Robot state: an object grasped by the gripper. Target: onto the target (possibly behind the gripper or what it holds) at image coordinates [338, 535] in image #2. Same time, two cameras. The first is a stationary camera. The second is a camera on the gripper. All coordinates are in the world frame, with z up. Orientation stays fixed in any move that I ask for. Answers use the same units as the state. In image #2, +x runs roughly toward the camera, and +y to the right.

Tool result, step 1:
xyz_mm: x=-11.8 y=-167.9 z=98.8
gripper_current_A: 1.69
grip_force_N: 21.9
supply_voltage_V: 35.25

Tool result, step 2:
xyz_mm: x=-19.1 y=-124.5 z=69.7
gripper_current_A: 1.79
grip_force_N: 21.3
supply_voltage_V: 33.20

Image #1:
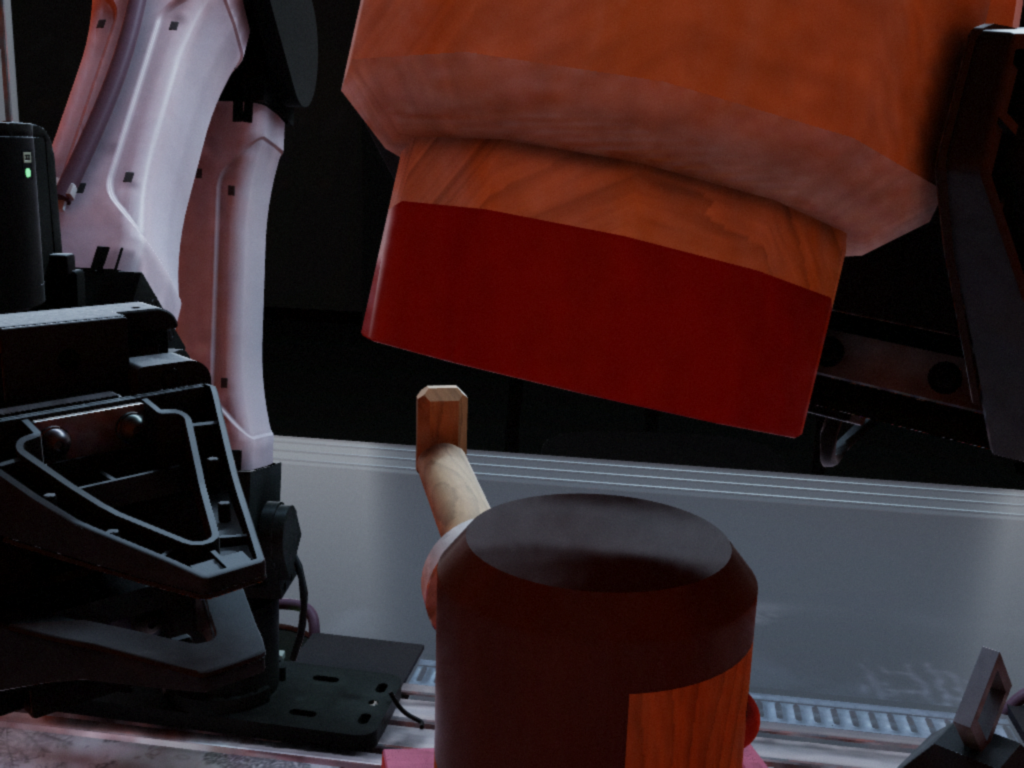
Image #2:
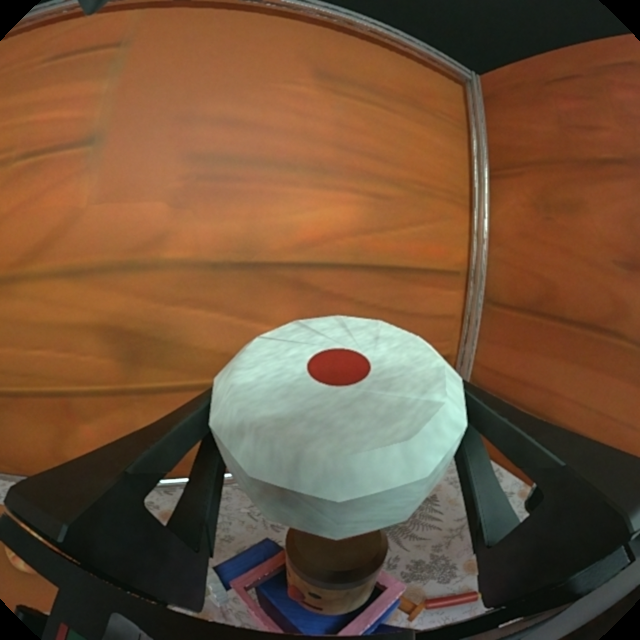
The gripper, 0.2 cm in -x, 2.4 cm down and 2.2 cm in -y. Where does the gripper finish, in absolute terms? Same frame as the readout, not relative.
x=-21.1 y=-146.5 z=45.7
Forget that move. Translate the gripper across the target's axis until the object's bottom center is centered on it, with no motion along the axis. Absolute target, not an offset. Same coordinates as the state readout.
x=-7.1 y=-121.6 z=69.7
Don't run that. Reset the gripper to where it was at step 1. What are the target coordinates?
x=-11.8 y=-167.9 z=98.8
